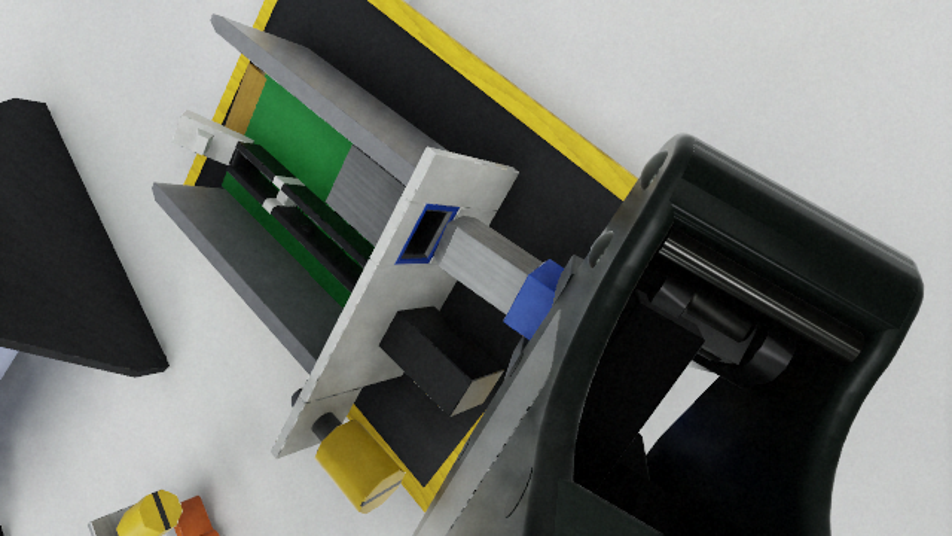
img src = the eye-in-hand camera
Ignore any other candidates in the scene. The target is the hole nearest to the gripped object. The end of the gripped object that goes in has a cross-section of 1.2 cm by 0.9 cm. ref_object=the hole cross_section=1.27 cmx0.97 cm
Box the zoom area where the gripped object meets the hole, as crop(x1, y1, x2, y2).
crop(380, 100, 630, 350)
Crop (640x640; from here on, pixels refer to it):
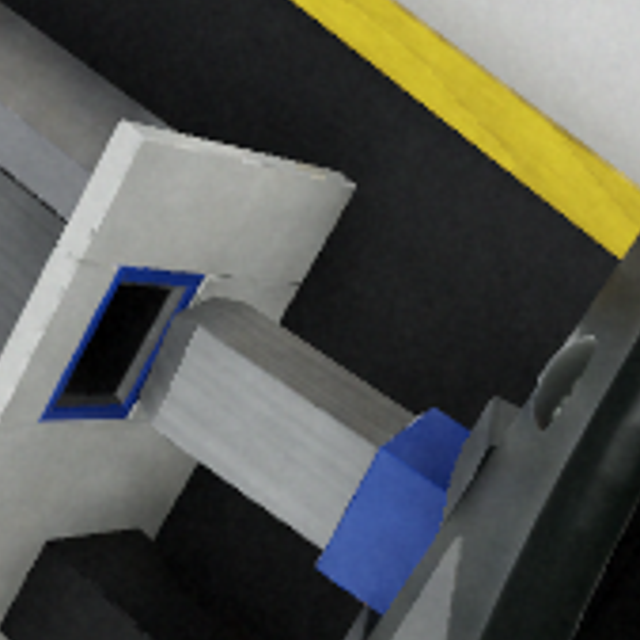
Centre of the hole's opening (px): [123, 348]
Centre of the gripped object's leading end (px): [174, 347]
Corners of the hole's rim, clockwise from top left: [122, 284], [188, 290], [125, 406], [57, 407]
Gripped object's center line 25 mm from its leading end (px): [392, 498]
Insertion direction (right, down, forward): [-0.70, -0.58, 0.42]
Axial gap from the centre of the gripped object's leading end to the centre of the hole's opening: 4.0 mm
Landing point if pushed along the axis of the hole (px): [145, 323]

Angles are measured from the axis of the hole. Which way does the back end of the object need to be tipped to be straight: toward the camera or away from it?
The back end needs to be tipped toward the camera.

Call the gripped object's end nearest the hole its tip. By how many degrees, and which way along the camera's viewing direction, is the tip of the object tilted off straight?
10° toward the camera

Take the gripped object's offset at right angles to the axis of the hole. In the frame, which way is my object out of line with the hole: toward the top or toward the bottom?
top

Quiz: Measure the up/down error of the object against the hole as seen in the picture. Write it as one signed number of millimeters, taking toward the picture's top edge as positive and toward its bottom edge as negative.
+3.1 mm

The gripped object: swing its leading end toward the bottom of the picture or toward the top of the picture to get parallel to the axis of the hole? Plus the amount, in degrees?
Up, 5°

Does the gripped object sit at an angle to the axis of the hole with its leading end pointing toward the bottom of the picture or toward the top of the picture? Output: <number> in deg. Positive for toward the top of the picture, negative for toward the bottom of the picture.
-5

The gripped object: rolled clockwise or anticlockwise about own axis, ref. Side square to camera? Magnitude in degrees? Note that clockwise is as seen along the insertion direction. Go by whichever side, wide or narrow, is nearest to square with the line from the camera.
Anticlockwise, 30°

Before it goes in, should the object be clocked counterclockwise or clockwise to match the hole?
clockwise

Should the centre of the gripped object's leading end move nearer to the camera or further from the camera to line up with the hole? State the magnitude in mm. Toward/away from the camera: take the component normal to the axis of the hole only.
Nearer, 0.2 mm

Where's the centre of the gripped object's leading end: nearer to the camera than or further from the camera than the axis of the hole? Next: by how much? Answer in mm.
Further, 0.2 mm
